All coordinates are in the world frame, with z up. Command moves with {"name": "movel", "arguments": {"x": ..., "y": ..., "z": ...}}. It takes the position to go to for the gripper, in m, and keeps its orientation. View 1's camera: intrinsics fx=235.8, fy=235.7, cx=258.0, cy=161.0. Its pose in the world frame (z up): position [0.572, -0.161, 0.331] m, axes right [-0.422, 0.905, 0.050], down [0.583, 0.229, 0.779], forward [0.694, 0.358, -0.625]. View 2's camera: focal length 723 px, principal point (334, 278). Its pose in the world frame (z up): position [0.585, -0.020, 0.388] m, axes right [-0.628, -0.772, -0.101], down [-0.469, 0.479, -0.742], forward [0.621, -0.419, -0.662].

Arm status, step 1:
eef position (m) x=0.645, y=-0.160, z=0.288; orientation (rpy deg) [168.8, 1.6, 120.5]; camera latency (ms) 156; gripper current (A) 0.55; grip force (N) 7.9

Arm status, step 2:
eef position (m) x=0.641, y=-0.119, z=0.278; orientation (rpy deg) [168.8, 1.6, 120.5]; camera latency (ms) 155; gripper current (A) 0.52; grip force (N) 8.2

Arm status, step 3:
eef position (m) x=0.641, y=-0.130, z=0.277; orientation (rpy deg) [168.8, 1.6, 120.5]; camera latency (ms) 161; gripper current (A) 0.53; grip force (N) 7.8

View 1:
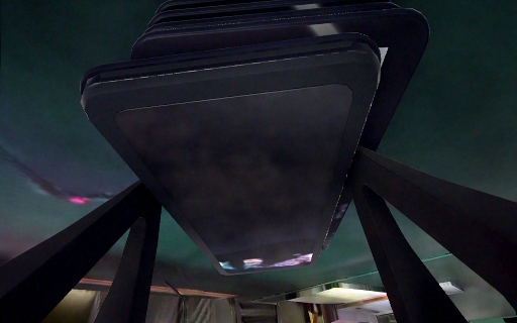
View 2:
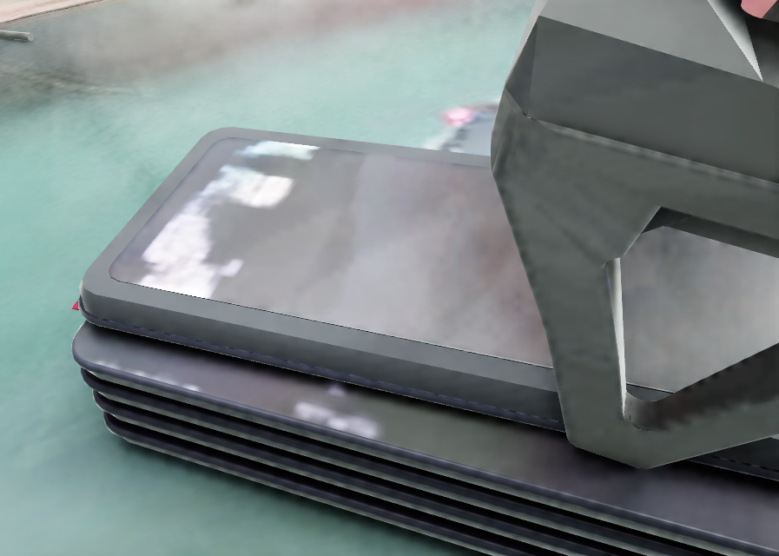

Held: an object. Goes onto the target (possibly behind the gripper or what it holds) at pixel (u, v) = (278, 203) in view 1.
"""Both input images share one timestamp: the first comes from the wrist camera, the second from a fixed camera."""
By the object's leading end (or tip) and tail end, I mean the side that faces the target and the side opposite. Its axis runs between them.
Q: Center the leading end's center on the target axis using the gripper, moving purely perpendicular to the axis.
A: {"name": "movel", "arguments": {"x": 0.633, "y": -0.122, "z": 0.277}}
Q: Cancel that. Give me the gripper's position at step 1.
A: x=0.645, y=-0.160, z=0.288
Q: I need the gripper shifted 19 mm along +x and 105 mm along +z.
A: {"name": "movel", "arguments": {"x": 0.660, "y": -0.130, "z": 0.382}}
